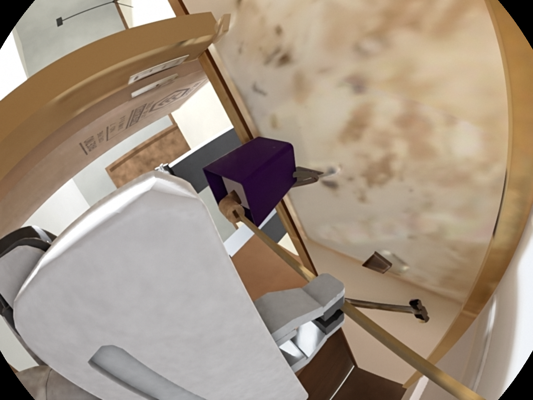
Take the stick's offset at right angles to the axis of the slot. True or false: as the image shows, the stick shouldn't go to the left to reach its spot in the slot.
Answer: False
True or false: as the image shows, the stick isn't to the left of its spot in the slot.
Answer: True
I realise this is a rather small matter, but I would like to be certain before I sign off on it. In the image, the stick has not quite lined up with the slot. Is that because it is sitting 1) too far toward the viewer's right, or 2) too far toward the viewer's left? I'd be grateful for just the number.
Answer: 1
